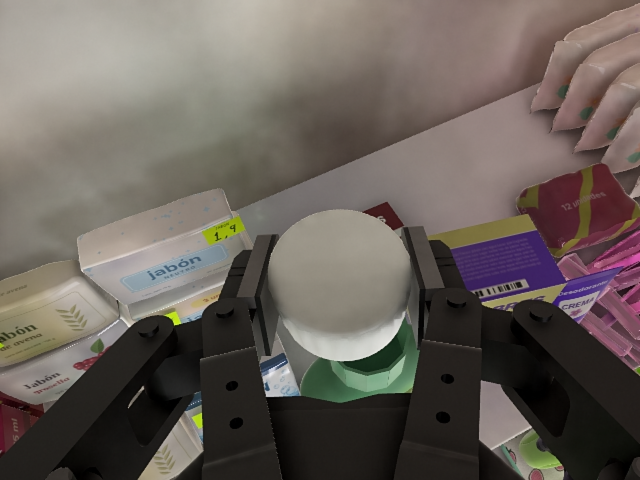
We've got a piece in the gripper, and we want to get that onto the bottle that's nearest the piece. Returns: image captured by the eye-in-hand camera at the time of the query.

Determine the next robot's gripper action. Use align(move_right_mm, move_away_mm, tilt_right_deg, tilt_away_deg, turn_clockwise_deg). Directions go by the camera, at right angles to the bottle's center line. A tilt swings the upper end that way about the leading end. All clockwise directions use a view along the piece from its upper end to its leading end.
align(8.9, 4.1, 0, 7, 0)
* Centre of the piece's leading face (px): (342, 302)
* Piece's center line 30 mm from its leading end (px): (339, 272)
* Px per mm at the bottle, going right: 2.3
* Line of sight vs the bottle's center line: 19.8°
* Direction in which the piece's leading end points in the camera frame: [0.08, 0.41, 0.91]
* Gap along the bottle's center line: 43 mm
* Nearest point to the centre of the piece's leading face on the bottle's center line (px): (367, 290)
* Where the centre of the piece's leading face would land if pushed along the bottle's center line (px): (346, 342)
